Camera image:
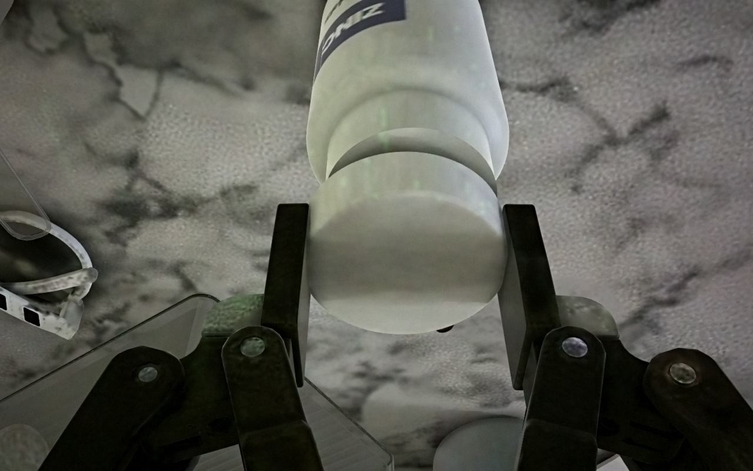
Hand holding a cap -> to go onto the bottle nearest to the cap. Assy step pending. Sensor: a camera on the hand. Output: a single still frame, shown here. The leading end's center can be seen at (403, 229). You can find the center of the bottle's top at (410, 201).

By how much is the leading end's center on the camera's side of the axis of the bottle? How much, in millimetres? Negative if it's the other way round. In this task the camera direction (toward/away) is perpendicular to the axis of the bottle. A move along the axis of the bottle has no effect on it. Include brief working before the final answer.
Leading end at (403, 229), bottle at (410, 201)
Gap along the axis ≈ 3.0 mm
Pushed straight on, it lands at (403, 221)
Its miss has a component of 19.4 px away from the camera
Scale that way ≈ 3.33 px/mm
Offset = 19.4 / 3.33 = 5.8 mm
Answer: -5.8
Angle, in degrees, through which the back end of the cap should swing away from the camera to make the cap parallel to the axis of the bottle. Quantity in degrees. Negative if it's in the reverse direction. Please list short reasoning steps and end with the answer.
If it were straight, the cap would be seen about 39° from end-on
It's seen about 43° from end-on
Its back end leans 43 - 39 = 4° away from the camera, so its leading end points toward the camera
Answer: -4
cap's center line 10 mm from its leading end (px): (404, 259)
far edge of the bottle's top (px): (413, 266)
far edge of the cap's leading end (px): (407, 295)
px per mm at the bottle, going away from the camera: 3.4
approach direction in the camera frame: [0.00, -0.63, 0.77]
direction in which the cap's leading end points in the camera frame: [-0.01, -0.69, 0.72]
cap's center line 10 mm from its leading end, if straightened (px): (404, 257)
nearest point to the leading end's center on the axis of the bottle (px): (411, 209)
